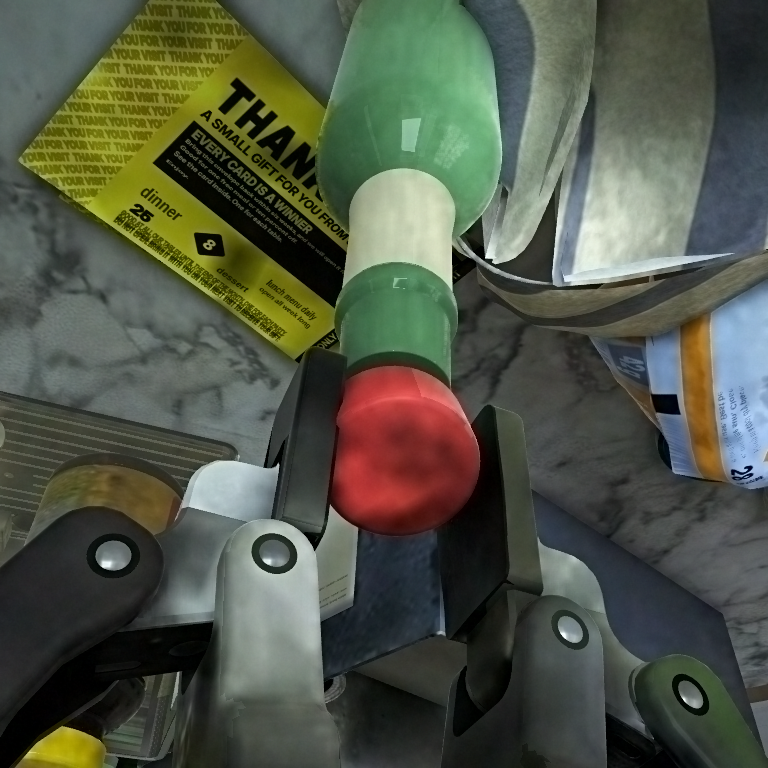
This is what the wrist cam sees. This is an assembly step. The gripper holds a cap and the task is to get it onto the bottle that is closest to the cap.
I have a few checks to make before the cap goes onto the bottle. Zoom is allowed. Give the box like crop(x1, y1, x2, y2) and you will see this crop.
crop(270, 310, 530, 570)
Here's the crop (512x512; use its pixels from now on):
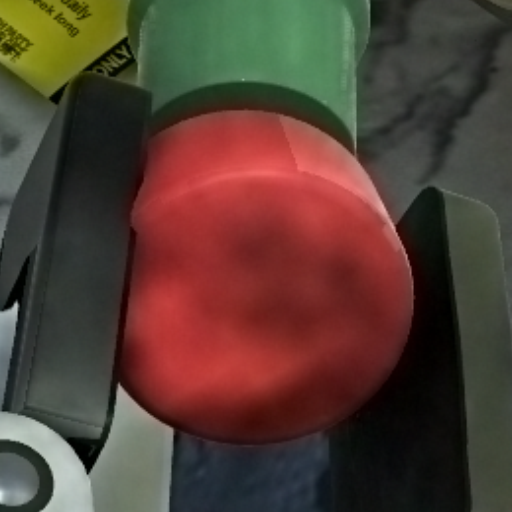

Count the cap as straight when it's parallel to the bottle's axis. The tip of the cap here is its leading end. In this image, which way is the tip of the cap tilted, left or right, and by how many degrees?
Left, 6 degrees

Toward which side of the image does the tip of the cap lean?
Left

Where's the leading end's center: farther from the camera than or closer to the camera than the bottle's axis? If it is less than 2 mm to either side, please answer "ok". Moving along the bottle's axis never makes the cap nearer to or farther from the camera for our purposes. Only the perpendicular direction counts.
ok

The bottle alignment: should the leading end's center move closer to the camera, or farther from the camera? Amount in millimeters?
0.3 mm farther

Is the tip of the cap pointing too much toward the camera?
No
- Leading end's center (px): [239, 246]
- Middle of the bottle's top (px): [244, 162]
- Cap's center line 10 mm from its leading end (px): [252, 298]
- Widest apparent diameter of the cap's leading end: 295 px
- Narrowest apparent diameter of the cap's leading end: 263 px
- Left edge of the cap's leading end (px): [89, 251]
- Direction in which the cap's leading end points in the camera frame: [-0.09, -0.37, 0.92]
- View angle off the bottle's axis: 47 deg
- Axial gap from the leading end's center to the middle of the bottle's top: 10.3 mm
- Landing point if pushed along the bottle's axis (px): [241, 160]
